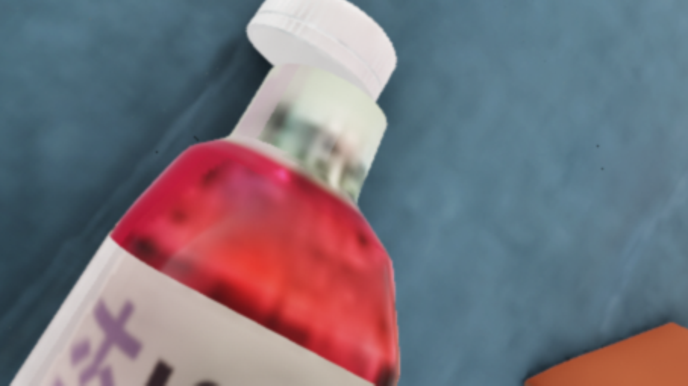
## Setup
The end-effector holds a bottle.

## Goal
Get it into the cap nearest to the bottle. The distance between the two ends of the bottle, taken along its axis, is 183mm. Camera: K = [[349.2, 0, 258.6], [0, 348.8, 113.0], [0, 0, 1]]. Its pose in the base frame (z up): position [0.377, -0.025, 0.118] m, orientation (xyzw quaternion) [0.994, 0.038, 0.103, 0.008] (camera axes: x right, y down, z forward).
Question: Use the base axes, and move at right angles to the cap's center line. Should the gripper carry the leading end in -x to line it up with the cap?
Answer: yes
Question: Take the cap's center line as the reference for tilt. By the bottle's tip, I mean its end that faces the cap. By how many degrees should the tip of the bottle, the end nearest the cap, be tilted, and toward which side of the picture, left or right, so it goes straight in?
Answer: 4° to the right
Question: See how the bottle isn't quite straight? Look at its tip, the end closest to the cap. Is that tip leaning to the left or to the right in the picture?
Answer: Left
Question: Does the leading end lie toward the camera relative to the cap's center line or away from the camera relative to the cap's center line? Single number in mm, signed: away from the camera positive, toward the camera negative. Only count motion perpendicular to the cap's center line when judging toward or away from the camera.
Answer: -0.8
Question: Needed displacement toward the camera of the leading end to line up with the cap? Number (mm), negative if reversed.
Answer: -0.8
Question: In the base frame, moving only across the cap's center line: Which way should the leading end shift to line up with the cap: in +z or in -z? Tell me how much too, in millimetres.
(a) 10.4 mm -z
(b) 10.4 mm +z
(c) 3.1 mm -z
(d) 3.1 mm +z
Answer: c
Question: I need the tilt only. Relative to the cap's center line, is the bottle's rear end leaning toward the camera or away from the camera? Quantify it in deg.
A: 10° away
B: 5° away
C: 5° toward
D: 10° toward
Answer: D
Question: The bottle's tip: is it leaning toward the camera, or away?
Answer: away
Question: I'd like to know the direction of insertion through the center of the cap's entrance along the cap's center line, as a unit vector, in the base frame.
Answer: [0.49, 0.87, 0.00]
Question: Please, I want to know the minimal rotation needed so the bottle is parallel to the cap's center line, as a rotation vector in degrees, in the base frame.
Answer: [10, -5, -1]
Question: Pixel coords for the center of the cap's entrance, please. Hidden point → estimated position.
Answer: [307, 68]
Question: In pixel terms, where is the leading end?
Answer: [324, 101]
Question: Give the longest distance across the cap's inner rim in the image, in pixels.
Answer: 131 px
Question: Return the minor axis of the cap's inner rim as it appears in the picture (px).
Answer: 37 px
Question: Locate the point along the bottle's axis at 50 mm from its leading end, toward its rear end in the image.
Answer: [229, 285]
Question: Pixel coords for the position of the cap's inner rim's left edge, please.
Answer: [252, 35]
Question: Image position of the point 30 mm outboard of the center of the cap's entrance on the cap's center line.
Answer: [246, 162]
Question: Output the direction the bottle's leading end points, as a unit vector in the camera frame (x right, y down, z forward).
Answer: [0.48, -0.83, 0.27]
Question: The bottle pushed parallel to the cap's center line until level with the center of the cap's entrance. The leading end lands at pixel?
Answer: [335, 85]
